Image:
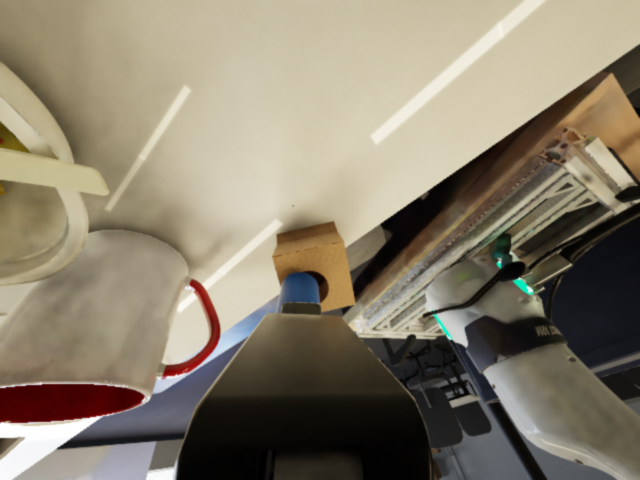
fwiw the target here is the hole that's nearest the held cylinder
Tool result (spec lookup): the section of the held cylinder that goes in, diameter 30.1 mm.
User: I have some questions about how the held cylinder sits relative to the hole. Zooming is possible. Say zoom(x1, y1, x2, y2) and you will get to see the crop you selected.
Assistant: zoom(240, 240, 340, 340)
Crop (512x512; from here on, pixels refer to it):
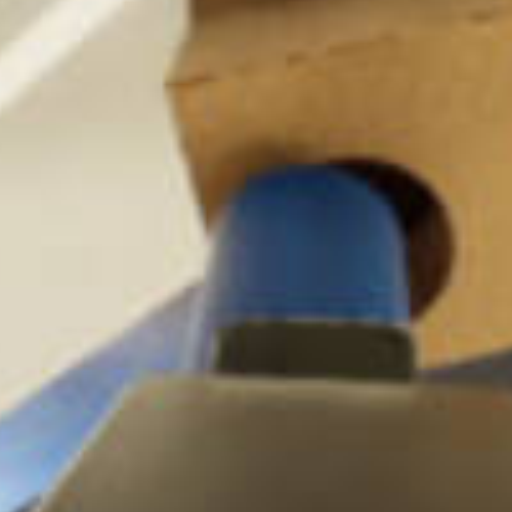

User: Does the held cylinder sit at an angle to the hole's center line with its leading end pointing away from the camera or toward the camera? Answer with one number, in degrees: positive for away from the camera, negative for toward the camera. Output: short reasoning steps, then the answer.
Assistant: Leading end at (306, 250)
10 mm back along its center line: (304, 285)
If it were straight, that would be at (305, 281)
The difference has a component of 3.9 px away from the camera
At about 6.13 px/mm, that's 3.9 / 6.13 = 0.6 mm
Its rear end leans asin(0.6 / 10) = 3° that way, so its leading end points toward the camera
Final answer: -3

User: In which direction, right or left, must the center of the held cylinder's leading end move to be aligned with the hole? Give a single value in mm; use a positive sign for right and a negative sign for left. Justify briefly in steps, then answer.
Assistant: Leading end at (306, 250), hole at (356, 250)
Gap along the axis ≈ 1.1 mm
Pushed straight in, it lands at (306, 247)
Its miss has a component of 49.6 px left
Scale that way ≈ 6.38 px/mm
Offset = 49.6 / 6.38 = 7.8 mm
Final answer: 7.8
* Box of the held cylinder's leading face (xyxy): [210, 163, 402, 332]
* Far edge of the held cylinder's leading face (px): (308, 332)
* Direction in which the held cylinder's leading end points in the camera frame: [-0.05, -0.32, 0.95]
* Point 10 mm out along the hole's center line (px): (358, 281)
